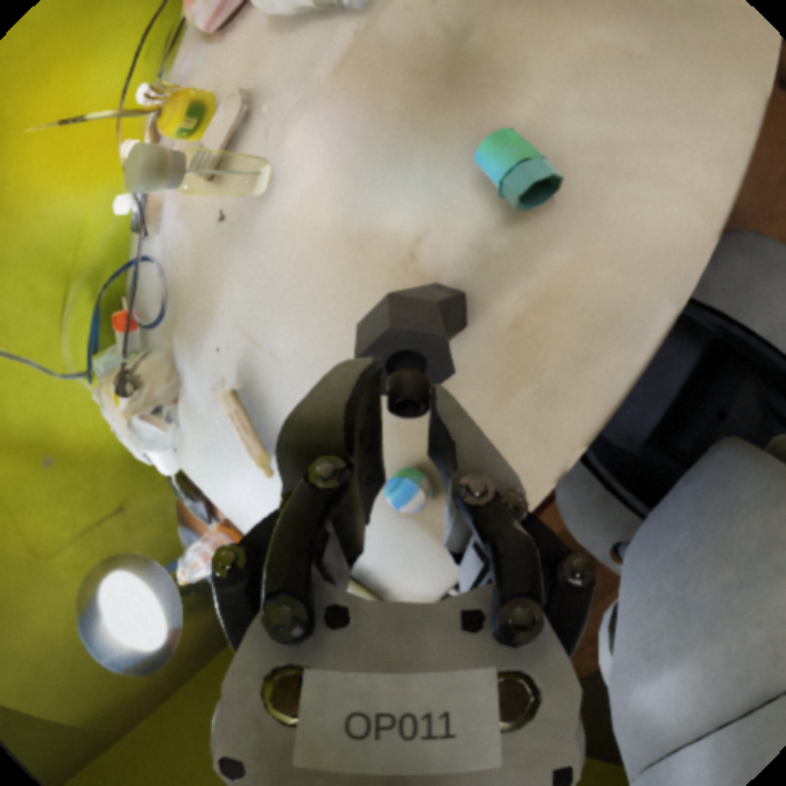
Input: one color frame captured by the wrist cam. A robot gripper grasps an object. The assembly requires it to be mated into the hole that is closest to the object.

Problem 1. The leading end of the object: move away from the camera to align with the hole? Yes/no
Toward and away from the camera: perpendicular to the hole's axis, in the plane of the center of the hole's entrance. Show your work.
Leading end at (408, 382), hole at (406, 366)
Gap along the axis ≈ 14.8 mm
Pushed straight in, it lands at (406, 357)
Its miss has a component of 9.5 px towards the camera
Scale that way ≈ 1.89 px/mm
Offset = 9.5 / 1.89 = 5.0 mm
Answer: Yes
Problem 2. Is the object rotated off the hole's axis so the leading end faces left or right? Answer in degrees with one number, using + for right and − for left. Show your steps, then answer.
Leading end at (408, 382)
10 mm back along its center line: (408, 405)
If it were straight, that would be at (410, 402)
The difference has a component of 2.5 px left
At about 2.87 px/mm, that's 2.5 / 2.87 = 0.9 mm
Its tail end leans asin(0.9 / 10) = 5° that way, so its leading end points right
Answer: 5
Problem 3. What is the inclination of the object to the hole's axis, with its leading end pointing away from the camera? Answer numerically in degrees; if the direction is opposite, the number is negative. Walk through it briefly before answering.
If it were straight, the object would be seen about 44° from end-on
It's seen about 51° from end-on
Its tail end leans 51 - 44 = 7° away from the camera, so its leading end points towards the camera
Answer: -7
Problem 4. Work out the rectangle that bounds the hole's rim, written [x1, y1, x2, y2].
[385, 350, 427, 381]
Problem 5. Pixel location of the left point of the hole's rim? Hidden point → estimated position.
(385, 368)
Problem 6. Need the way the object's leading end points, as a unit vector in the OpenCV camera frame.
[0.05, -0.80, 0.60]
